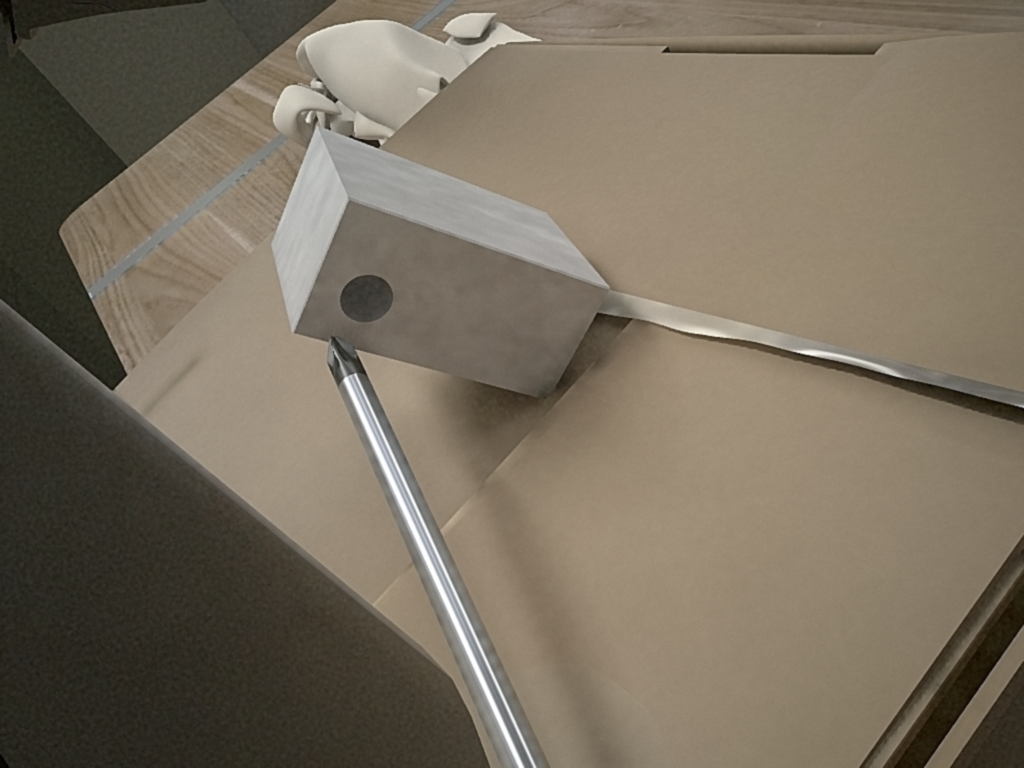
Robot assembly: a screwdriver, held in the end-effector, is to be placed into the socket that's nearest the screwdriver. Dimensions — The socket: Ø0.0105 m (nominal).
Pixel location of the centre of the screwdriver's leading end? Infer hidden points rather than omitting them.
(333, 338)
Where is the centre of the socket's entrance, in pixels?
(366, 298)
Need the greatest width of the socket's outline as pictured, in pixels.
54 px
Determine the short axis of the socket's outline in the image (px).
47 px
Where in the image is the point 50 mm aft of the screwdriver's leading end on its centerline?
(419, 532)
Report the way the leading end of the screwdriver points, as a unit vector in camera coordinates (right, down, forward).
[-0.40, -0.66, 0.63]
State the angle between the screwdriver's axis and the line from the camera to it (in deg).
43 deg
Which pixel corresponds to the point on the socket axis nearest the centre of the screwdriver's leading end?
(369, 305)
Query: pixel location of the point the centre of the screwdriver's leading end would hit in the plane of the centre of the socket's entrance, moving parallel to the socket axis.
(331, 331)
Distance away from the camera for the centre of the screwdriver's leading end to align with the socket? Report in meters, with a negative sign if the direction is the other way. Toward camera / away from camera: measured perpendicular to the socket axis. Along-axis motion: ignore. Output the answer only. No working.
-0.0046
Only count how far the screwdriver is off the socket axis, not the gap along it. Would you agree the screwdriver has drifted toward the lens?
No
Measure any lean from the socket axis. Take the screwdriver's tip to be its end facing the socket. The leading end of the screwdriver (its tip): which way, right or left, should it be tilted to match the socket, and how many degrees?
Right, 4°
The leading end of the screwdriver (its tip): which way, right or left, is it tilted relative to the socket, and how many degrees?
Left, 4°
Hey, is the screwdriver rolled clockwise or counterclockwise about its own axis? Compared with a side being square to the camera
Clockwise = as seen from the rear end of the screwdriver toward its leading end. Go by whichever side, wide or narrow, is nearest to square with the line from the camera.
clockwise
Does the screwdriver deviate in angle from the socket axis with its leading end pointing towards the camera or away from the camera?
towards
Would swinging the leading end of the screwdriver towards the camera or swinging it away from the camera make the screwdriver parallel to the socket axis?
away
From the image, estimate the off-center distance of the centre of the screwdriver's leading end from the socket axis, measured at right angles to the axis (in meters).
0.0098 m
